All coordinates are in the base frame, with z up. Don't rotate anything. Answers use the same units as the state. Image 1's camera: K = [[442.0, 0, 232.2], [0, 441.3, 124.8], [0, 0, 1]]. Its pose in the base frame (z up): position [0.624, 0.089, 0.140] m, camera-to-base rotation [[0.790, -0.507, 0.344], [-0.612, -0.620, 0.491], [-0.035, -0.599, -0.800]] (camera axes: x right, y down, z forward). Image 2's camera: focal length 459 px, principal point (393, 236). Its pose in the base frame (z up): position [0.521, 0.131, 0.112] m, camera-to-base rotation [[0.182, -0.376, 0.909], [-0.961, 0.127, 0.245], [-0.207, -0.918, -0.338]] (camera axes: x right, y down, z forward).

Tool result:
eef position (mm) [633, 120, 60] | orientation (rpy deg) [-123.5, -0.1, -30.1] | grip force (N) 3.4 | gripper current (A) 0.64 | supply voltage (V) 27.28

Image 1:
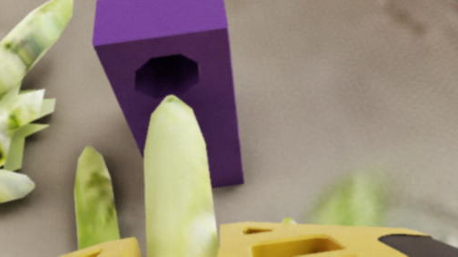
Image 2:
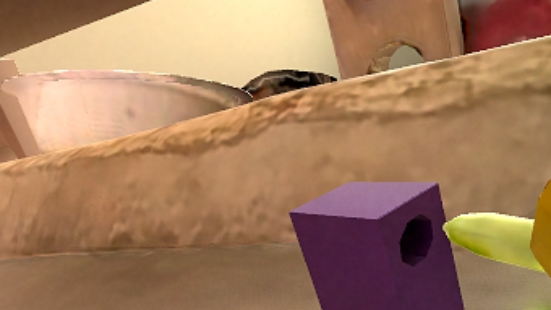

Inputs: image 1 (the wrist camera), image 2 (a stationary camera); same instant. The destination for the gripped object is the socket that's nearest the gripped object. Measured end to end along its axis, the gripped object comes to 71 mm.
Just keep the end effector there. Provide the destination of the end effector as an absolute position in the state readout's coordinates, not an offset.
[633, 120, 60]
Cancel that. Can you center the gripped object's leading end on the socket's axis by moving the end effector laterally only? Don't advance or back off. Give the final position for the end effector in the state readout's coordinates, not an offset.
[632, 121, 55]
